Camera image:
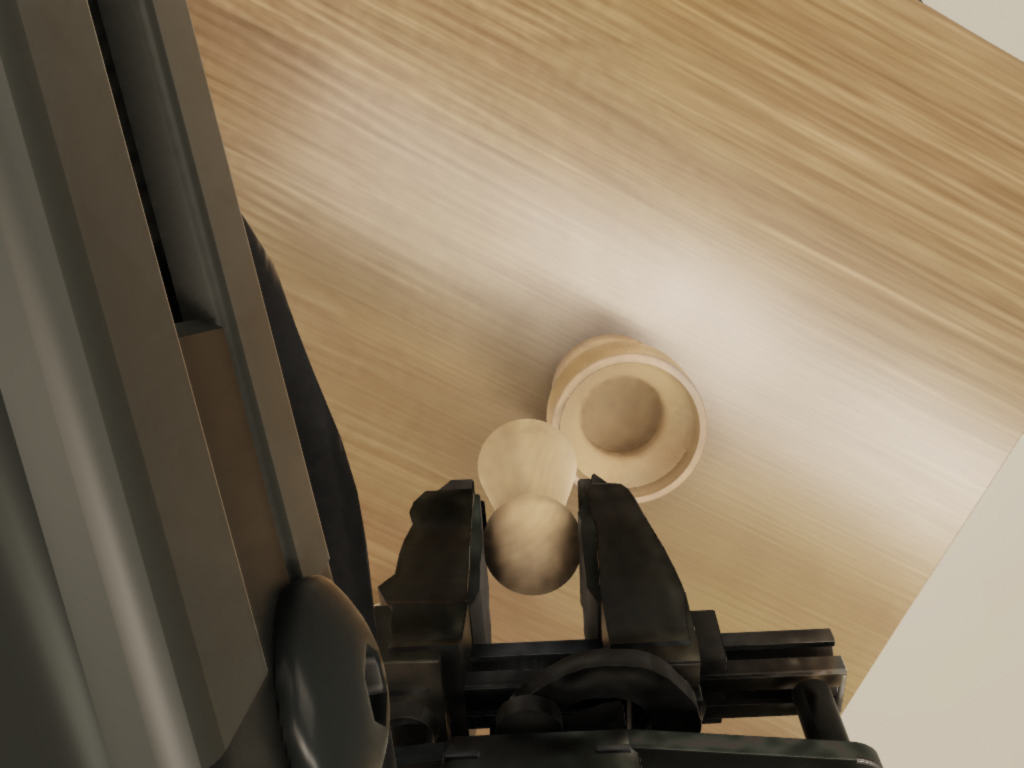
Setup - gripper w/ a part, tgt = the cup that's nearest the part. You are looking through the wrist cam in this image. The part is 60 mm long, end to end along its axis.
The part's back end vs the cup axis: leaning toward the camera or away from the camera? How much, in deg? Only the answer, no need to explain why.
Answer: Away, 1 degree
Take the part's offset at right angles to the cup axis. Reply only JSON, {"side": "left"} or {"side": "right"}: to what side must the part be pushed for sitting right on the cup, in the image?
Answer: {"side": "right"}
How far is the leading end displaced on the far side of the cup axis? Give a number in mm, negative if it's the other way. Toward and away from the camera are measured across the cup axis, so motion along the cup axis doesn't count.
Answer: -12.0
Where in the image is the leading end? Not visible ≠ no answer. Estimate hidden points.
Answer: (527, 466)
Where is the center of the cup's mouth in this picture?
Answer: (629, 430)
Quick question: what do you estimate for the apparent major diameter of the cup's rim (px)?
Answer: 140 px
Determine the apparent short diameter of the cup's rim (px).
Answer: 133 px
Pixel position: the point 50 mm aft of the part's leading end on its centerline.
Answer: (532, 545)
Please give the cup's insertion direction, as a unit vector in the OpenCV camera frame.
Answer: [0.00, -0.21, 0.98]
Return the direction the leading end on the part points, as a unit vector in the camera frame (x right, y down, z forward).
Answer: [-0.01, -0.23, 0.97]
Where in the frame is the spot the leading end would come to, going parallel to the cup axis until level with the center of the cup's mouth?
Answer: (524, 418)
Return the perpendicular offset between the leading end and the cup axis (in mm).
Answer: 32.0 mm
